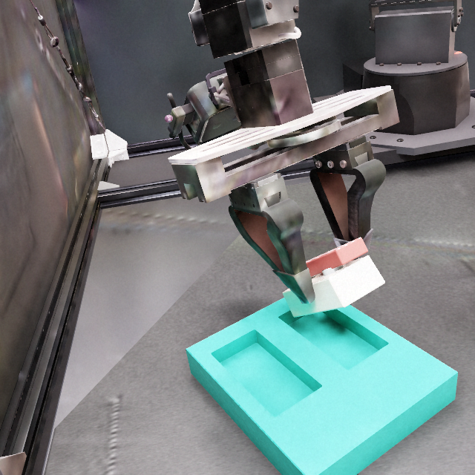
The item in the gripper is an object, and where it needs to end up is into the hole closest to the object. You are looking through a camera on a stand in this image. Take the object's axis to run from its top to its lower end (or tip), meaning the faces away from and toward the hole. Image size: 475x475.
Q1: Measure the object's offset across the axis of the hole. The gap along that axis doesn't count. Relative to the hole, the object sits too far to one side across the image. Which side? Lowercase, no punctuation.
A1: right

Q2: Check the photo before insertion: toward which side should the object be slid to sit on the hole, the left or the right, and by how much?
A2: The left, 5.2 mm

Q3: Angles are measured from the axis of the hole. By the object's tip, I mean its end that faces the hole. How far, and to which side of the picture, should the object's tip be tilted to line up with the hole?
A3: 24.2° to the left

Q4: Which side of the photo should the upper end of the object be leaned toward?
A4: The right.

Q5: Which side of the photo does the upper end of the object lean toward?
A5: The left.

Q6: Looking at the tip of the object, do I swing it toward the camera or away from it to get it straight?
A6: Away
